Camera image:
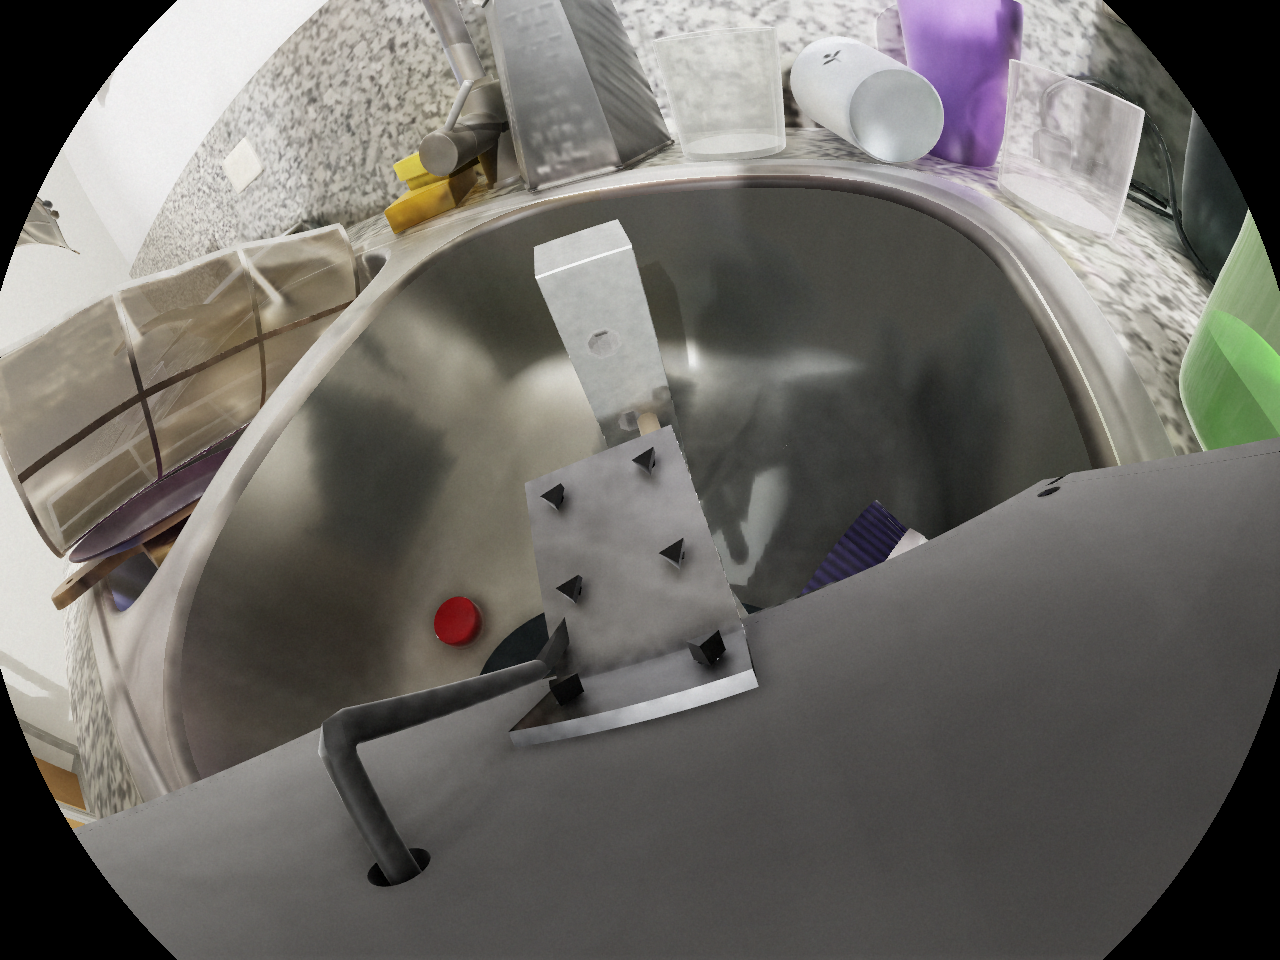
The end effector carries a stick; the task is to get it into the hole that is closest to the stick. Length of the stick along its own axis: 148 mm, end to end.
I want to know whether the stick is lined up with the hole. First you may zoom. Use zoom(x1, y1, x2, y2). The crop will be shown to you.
zoom(590, 370, 700, 480)
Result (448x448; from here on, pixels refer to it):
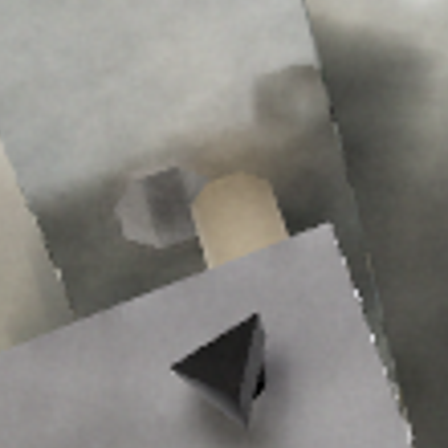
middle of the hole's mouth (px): (167, 208)
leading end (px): (233, 205)
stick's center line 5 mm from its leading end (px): (242, 232)
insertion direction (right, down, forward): [-0.20, -0.76, 0.62]
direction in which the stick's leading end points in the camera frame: [-0.20, -0.75, 0.63]
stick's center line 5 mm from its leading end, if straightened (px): (241, 233)
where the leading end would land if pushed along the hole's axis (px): (231, 200)
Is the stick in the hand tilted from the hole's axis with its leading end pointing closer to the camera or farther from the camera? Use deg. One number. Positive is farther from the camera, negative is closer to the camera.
0
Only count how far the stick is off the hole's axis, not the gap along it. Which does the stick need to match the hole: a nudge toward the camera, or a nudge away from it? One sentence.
It needs a nudge toward the camera.
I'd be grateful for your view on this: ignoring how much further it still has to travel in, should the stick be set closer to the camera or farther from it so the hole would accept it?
closer
